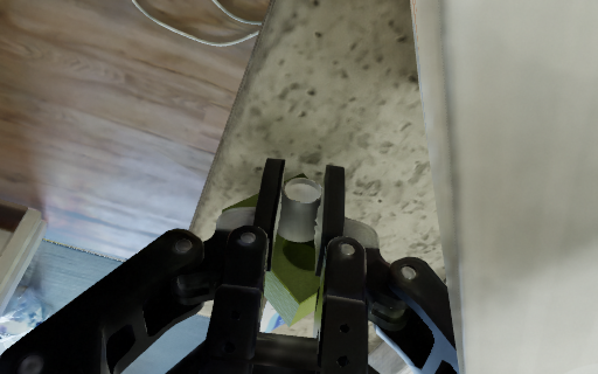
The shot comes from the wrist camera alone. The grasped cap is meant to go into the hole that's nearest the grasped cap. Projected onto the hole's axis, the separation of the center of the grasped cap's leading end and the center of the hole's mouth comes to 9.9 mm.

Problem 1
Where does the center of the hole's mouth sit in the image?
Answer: (307, 249)
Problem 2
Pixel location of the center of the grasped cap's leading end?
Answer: (297, 226)
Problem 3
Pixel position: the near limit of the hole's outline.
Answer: (299, 269)
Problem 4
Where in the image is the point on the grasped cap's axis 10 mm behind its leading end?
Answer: (300, 207)
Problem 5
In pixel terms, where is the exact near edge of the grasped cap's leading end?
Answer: (290, 242)
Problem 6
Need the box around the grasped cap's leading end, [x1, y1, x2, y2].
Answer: [273, 211, 321, 243]
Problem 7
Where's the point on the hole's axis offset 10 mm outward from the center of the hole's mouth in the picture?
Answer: (313, 234)
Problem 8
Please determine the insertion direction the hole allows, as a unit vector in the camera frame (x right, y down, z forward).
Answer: [-0.23, 0.65, 0.72]
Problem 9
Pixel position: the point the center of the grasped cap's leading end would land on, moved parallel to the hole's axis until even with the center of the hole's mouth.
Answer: (292, 241)
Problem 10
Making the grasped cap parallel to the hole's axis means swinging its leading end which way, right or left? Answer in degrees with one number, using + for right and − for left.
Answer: -10
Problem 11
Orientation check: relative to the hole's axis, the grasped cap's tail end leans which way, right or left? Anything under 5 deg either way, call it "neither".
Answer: Left
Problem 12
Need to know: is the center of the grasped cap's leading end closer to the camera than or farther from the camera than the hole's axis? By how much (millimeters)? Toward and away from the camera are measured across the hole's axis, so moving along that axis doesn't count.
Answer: 1 mm farther
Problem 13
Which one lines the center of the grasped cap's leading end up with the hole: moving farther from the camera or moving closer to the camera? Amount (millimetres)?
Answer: 1 mm closer
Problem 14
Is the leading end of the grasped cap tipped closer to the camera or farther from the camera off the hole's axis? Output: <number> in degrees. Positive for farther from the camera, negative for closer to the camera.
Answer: -7
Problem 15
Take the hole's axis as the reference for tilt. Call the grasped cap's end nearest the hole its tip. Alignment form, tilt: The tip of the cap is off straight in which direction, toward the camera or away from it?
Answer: The tip is off straight by 7° toward the camera.
